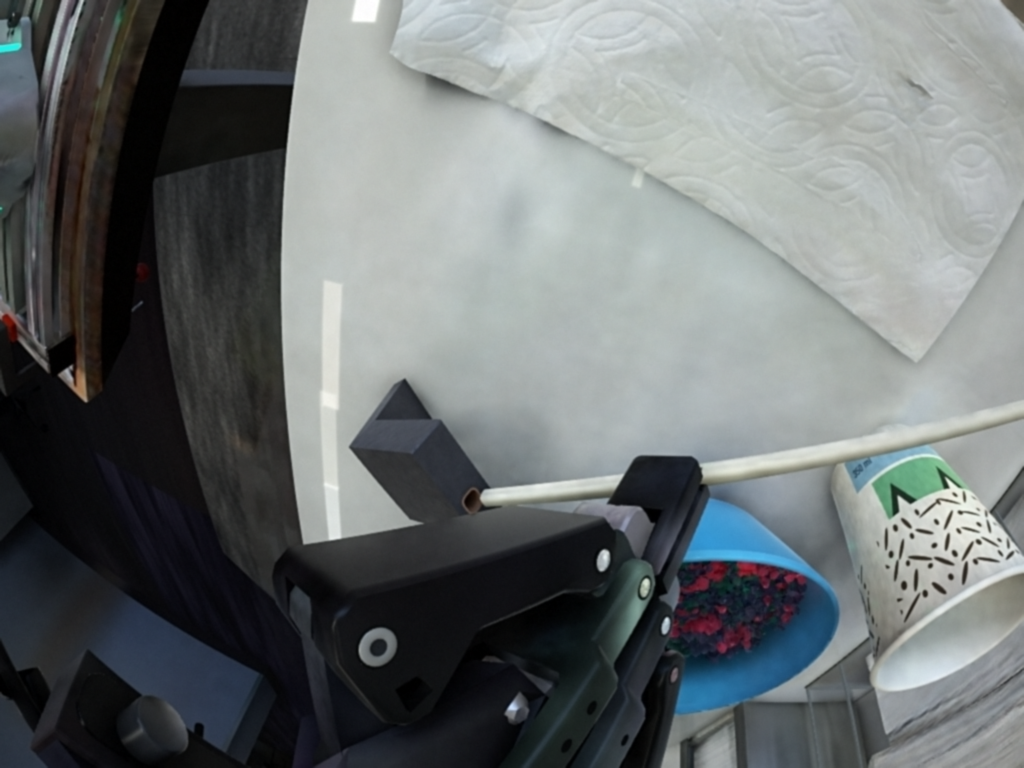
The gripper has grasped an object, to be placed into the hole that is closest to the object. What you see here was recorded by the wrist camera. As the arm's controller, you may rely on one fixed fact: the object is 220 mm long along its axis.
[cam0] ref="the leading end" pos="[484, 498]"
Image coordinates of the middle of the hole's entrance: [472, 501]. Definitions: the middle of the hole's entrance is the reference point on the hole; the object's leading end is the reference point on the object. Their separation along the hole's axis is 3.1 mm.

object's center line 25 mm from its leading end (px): [540, 493]
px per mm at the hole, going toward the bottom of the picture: 2.7
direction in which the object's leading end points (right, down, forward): [-0.79, 0.20, 0.57]
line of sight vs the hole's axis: 41°
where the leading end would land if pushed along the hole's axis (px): [479, 497]
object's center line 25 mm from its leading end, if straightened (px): [534, 505]
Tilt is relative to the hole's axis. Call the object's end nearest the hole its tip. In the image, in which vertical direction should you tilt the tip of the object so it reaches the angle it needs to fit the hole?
Up
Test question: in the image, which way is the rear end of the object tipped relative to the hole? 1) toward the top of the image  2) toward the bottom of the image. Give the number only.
1
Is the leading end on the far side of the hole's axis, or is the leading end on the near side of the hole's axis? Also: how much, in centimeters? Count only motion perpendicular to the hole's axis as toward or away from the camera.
far side, 0.28 cm
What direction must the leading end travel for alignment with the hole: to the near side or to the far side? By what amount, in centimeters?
near side, 0.28 cm
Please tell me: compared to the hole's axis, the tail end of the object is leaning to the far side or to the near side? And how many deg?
far side, 6°
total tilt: 12°
